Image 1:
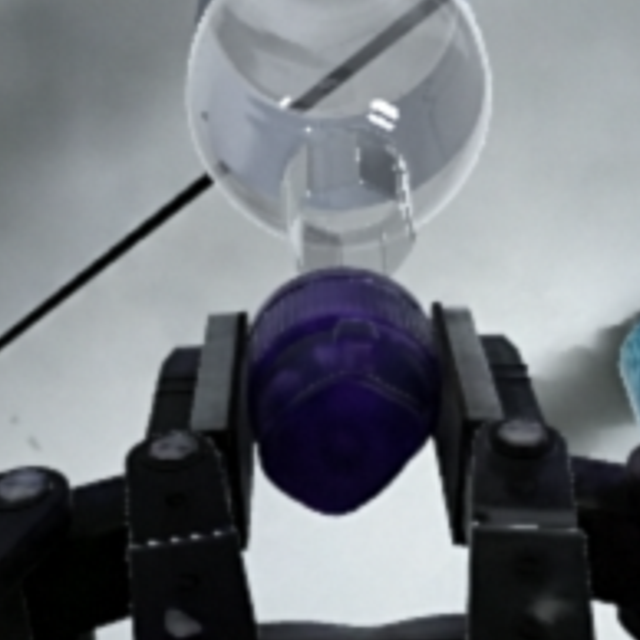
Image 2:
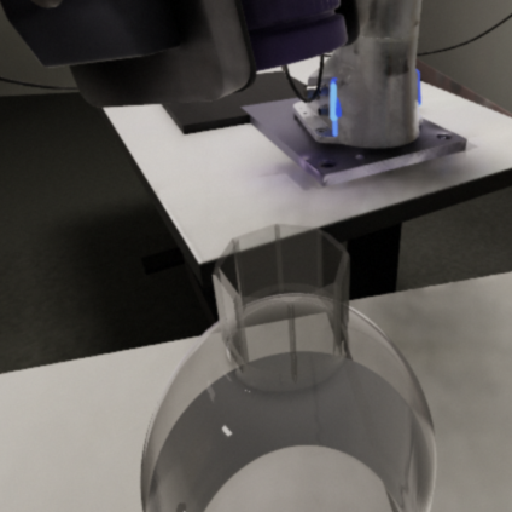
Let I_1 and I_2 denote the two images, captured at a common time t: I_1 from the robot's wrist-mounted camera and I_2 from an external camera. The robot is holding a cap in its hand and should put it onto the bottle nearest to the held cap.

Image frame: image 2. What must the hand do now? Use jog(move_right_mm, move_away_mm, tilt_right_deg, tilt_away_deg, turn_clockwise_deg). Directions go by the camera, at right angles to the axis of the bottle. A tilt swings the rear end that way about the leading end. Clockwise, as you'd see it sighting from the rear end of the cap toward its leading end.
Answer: jog(4.2, 0.8, 9, -6, 0)
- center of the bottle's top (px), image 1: (348, 236)
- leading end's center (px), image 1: (340, 353)
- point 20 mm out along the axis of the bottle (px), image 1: (353, 298)
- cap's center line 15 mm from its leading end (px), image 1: (343, 400)
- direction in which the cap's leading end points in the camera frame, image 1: [-0.04, -0.48, 0.88]
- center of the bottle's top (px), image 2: (282, 260)
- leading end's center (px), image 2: (243, 60)
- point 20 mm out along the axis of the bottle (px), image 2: (276, 168)
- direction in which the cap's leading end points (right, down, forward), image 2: [0.16, 0.90, 0.41]
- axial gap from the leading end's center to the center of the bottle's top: 0.039 m
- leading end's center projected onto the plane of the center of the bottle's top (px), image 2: (260, 265)
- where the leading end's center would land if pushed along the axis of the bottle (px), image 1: (333, 224)
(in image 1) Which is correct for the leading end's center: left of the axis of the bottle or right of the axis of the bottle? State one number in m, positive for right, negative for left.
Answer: -0.003
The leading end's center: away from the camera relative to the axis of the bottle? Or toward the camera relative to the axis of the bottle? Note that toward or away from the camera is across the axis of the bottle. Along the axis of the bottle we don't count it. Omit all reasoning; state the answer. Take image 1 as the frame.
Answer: toward
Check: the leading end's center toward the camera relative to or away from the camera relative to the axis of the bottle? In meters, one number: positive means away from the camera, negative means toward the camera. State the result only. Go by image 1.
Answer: -0.003
